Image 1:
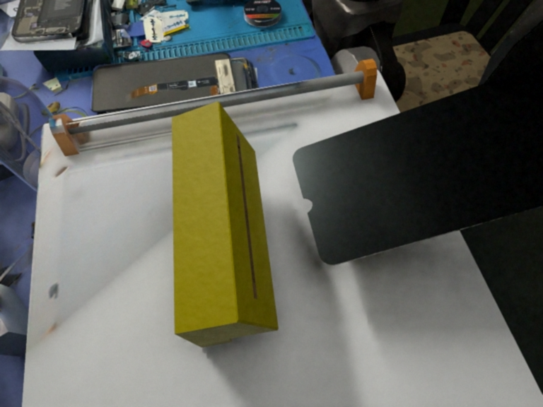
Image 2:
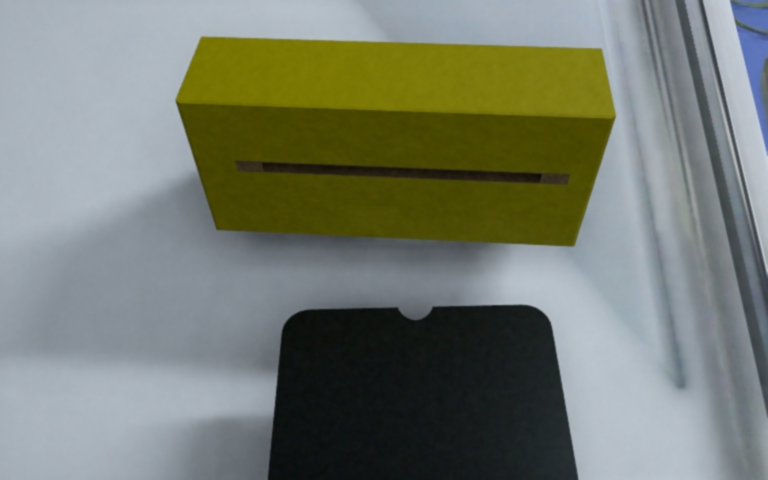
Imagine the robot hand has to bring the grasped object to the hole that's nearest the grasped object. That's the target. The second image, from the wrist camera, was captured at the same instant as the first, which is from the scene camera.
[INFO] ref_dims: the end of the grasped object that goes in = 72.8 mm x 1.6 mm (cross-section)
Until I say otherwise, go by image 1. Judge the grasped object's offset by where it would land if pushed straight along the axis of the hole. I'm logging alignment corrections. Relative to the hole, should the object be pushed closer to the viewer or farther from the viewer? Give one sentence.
It should be pushed closer to the viewer.
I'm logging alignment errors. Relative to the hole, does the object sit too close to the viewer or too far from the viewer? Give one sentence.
It sits too far from the viewer.
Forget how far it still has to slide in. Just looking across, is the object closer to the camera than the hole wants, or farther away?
farther away
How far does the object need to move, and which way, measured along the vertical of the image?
6.8 mm toward the top
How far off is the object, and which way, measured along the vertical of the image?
6.8 mm toward the bottom
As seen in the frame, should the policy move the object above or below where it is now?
Above
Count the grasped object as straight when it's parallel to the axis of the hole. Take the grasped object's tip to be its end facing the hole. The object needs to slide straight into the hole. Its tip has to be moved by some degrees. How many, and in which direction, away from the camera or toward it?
4 degrees, away from the camera.
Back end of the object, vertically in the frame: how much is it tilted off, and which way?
3°, up
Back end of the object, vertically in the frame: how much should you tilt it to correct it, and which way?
3°, down
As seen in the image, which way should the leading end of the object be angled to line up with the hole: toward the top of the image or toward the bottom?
top
